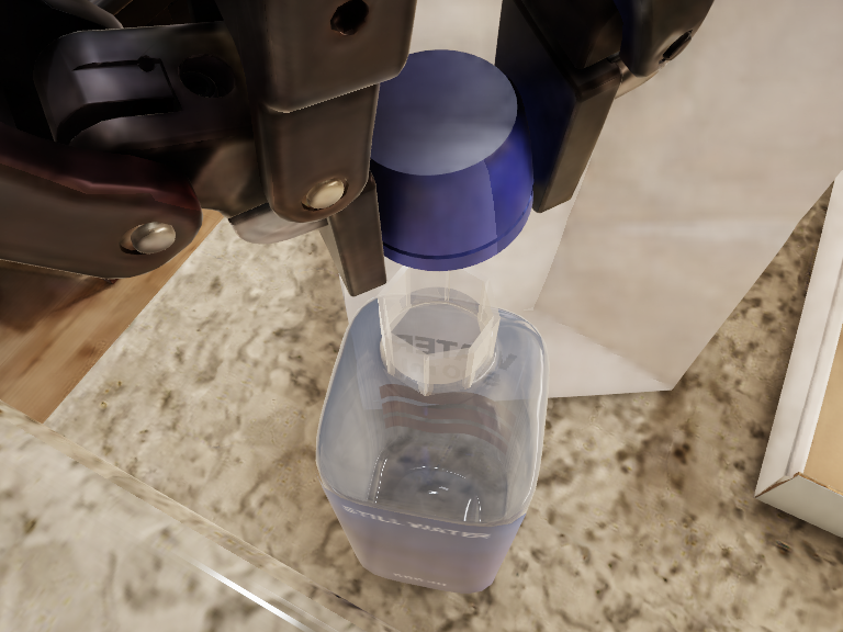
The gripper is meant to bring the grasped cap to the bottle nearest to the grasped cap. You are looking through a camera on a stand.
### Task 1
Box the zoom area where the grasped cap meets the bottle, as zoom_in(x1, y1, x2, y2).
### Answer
zoom_in(210, 60, 600, 450)
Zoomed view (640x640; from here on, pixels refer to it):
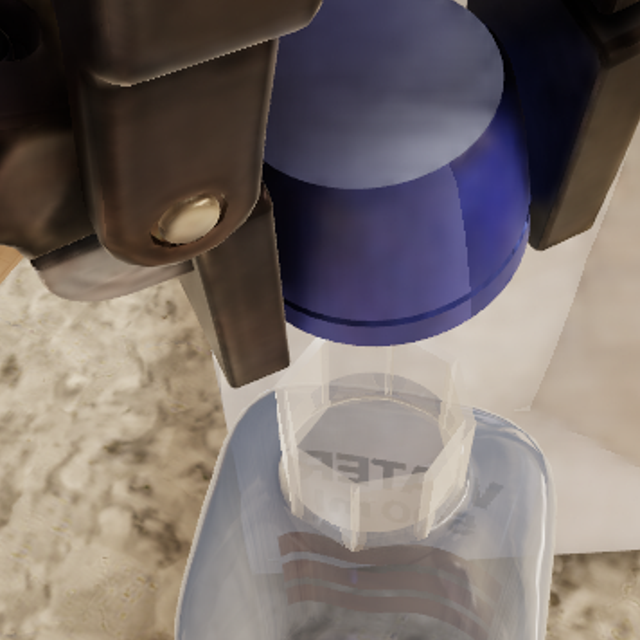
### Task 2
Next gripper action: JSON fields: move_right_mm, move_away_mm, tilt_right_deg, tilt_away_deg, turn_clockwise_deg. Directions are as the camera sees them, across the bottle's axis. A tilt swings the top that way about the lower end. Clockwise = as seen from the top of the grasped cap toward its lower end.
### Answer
{"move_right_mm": -0.1, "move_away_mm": -4.7, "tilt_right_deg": 5, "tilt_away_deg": 4, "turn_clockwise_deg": 0}
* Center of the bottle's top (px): [373, 404]
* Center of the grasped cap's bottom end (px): [381, 226]
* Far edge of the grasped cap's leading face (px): [384, 114]
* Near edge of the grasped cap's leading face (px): [377, 352]
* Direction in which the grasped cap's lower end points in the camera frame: [0.10, 0.46, 0.88]
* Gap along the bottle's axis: 28.9 mm
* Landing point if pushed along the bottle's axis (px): [375, 373]
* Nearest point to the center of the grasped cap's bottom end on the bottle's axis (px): [379, 259]
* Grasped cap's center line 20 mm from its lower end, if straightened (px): [387, 81]
